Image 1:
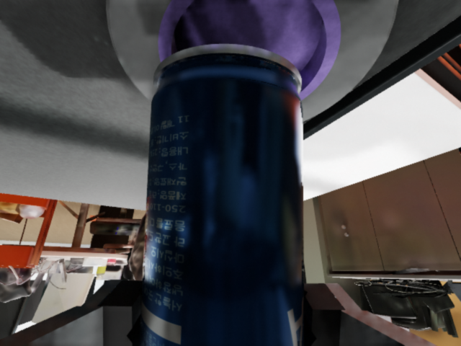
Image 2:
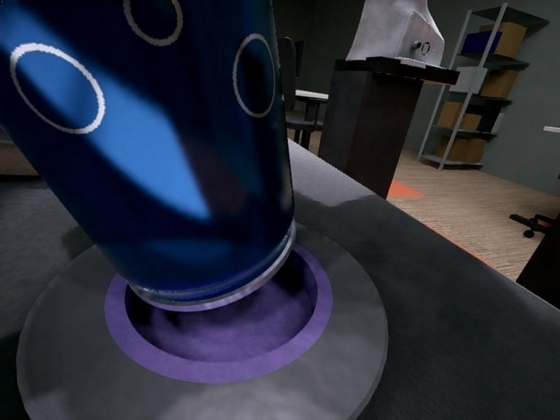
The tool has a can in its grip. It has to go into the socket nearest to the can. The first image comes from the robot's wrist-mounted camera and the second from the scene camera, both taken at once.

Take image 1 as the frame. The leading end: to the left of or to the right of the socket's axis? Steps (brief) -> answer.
Leading end at (227, 87), socket at (247, 64)
Gap along the axis ≈ 11.3 mm
Pushed straight in, it lands at (228, 65)
Its miss has a component of 19.2 px left
Scale that way ≈ 2.59 px/mm
Offset = 19.2 / 2.59 = 7.4 mm
So: left
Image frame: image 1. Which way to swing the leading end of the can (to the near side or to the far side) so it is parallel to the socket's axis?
far side
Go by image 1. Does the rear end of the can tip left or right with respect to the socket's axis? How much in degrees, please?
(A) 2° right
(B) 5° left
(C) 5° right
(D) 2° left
D
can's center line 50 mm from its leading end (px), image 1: (224, 226)
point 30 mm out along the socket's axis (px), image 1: (249, 130)
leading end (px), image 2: (214, 236)
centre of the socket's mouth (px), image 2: (228, 276)
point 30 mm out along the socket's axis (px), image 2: (232, 188)
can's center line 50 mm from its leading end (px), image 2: (145, 55)
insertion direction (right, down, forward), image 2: [-0.12, 0.90, 0.43]
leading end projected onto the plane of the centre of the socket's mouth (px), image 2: (213, 265)
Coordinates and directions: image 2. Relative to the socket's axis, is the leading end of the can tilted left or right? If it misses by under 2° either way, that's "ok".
right
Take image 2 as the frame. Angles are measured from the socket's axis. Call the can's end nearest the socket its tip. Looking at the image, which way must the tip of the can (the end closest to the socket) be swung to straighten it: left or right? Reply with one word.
left
